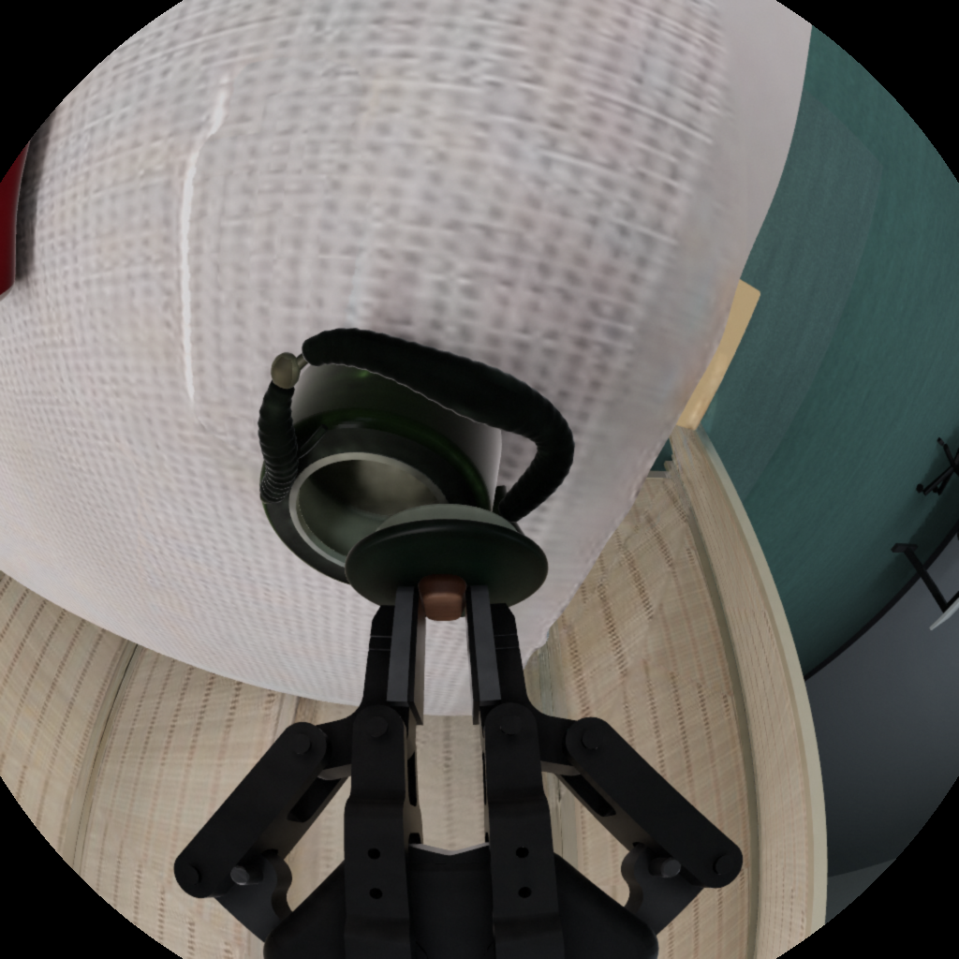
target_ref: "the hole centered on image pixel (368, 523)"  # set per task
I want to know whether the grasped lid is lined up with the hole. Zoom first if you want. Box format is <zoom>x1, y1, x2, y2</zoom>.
<zoom>130, 310, 650, 830</zoom>
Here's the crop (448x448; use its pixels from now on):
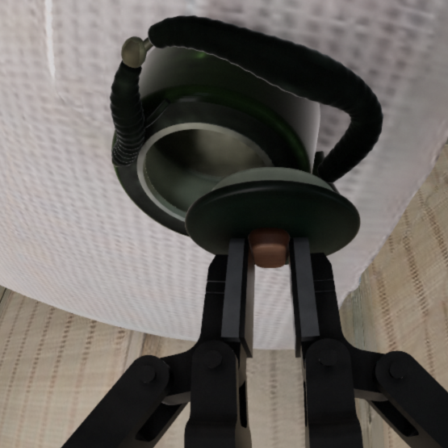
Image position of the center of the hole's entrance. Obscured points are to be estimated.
x=205, y=183
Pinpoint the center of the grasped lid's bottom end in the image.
x=272, y=203
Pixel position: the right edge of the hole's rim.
x=271, y=193
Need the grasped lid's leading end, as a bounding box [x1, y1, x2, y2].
[209, 165, 335, 231]
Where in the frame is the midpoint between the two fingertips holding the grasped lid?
x=270, y=268
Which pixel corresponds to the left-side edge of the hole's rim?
x=142, y=172
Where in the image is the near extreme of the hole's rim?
x=208, y=130
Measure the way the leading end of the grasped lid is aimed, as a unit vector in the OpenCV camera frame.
[-0.05, -0.76, 0.65]
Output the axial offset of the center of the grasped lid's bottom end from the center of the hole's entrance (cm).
1.15 cm
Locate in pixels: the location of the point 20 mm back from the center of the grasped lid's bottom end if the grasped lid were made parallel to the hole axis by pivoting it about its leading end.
x=271, y=248
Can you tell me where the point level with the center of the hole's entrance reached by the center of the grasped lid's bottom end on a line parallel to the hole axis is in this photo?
x=273, y=181
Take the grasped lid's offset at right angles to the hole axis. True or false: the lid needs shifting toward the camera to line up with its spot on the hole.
False
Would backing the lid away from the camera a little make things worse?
No
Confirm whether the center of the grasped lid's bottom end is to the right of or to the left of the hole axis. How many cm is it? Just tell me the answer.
Right, 2.68 cm
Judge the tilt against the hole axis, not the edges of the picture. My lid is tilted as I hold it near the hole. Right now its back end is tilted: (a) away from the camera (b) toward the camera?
a
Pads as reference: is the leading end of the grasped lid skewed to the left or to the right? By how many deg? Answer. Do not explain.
0°
